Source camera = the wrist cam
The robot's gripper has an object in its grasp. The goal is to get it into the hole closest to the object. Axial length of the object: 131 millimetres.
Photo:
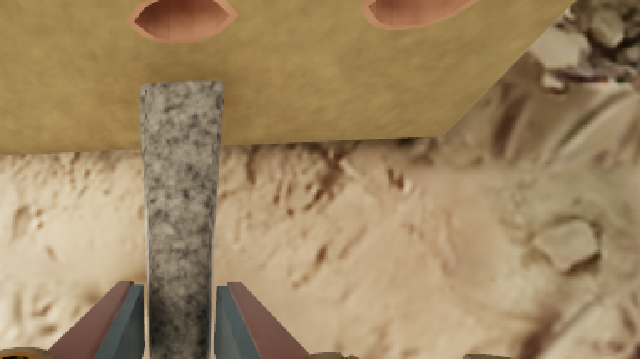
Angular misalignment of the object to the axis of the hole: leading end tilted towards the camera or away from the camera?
towards
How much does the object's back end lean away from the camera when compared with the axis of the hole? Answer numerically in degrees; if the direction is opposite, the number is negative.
9
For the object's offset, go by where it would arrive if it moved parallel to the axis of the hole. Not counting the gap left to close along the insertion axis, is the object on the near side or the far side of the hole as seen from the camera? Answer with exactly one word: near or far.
far
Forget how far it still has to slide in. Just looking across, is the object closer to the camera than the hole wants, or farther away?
farther away
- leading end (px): (181, 83)
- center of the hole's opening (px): (181, 18)
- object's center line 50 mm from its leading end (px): (179, 266)
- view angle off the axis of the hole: 45 deg
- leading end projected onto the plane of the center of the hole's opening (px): (181, 32)
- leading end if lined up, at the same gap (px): (181, 71)
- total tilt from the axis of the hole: 9 deg
